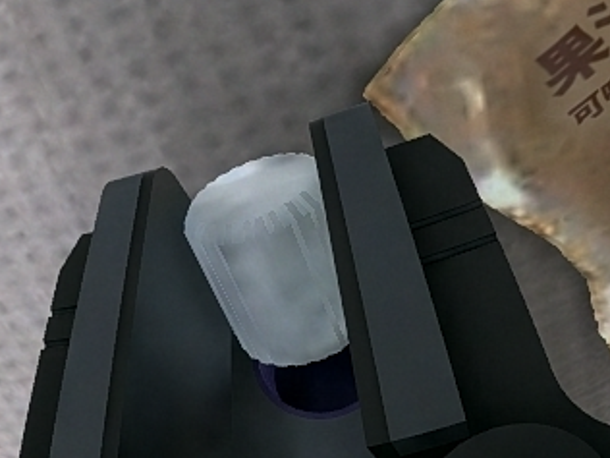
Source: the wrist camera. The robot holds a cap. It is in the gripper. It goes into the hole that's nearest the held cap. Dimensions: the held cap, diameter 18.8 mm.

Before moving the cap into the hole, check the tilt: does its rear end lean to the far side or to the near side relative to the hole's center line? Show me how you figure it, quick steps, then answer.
If it were straight, the cap would be seen about 22° from end-on
It's seen about 53° from end-on
Its rear end leans 53 - 22 = 31° to the far side, so its leading end points to the near side
Answer: Far side
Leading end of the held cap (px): [309, 317]
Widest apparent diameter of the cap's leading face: 145 px
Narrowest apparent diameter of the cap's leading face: 86 px
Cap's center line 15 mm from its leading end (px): [269, 225]
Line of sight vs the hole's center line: 19°
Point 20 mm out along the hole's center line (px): [300, 305]
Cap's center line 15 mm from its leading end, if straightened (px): [288, 270]
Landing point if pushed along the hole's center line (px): [323, 350]
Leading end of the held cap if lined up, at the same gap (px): [306, 318]
